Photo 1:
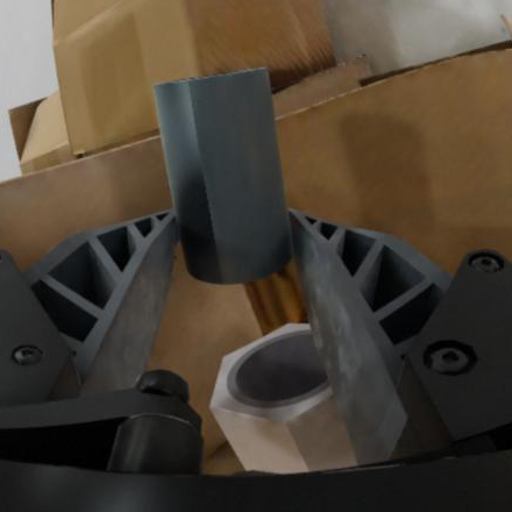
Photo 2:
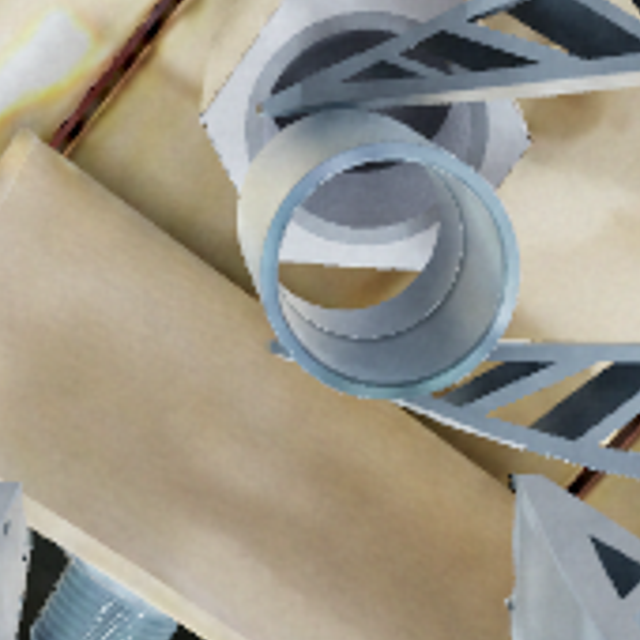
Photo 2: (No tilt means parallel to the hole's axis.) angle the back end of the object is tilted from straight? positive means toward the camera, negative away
+10°
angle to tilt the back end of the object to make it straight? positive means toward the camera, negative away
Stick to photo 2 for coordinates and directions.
-10°
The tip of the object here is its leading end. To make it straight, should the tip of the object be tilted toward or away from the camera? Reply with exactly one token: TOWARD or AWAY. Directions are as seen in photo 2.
TOWARD
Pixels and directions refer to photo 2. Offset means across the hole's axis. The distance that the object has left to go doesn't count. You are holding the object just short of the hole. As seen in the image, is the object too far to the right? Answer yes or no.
No
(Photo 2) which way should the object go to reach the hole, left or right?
right
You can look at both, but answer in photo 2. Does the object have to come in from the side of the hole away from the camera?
Yes
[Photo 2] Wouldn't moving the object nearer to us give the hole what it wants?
Yes
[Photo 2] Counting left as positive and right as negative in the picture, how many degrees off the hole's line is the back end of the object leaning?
-5°
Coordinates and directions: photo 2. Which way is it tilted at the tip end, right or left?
left
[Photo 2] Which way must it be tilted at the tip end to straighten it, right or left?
right
